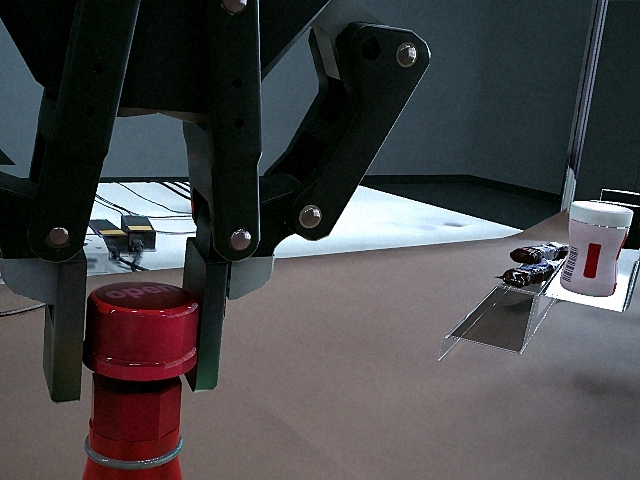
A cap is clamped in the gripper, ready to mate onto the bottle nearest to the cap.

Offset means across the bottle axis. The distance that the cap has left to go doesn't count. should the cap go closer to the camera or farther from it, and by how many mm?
farther from the camera, 3 mm
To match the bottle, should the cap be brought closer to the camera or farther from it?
Farther
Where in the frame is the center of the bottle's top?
(137, 378)
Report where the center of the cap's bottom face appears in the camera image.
(140, 358)
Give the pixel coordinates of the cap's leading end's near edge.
(139, 380)
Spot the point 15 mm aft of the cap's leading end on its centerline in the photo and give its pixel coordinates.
(143, 303)
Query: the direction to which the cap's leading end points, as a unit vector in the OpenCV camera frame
[-0.11, 0.97, 0.21]
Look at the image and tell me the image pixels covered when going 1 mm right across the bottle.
3.8
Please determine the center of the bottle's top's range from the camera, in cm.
20.9 cm
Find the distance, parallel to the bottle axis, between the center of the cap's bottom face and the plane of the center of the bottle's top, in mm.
7 mm
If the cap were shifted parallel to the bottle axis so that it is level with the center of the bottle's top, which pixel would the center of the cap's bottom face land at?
(139, 383)
